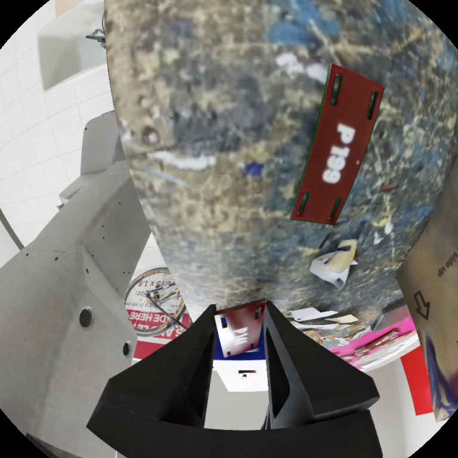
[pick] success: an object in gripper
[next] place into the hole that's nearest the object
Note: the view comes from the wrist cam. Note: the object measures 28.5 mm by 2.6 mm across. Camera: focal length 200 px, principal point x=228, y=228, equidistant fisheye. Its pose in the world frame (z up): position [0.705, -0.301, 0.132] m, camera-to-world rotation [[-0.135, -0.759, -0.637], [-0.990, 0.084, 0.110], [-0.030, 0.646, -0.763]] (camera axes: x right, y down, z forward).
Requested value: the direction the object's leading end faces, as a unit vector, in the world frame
[-0.99, 0.09, 0.05]

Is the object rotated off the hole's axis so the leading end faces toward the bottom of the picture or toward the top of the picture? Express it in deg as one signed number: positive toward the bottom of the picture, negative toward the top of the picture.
+2.7

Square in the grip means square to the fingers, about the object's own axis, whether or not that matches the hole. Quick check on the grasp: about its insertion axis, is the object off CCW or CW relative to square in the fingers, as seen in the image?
CCW

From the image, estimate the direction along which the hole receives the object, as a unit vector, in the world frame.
[-0.99, 0.10, 0.00]

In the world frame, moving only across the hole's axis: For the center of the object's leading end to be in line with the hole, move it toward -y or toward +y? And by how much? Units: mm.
-y, 3 mm

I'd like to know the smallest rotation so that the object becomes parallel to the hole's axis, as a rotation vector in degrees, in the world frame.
[0, -3, -1]

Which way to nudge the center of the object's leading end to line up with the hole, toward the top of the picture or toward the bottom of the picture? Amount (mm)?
Up, 2 mm

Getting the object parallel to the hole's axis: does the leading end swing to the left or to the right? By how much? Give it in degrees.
Left, 0.5°

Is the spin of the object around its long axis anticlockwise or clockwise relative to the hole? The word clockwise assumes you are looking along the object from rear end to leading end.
Anticlockwise

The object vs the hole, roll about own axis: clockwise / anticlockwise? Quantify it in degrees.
Anticlockwise, 16.7°
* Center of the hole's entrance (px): x=243, y=350
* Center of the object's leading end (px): x=240, y=352
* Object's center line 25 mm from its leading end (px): x=240, y=342
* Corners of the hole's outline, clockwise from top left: x=226, y=348, x=260, y=348, x=260, y=351, x=226, y=352
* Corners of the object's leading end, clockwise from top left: x=223, y=354, x=255, y=346, x=256, y=348, x=224, y=357
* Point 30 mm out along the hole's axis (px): x=244, y=340
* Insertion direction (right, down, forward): [0.03, 0.76, 0.65]
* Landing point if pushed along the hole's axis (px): x=240, y=352
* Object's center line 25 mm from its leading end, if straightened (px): x=240, y=343
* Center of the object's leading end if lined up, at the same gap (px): x=243, y=349
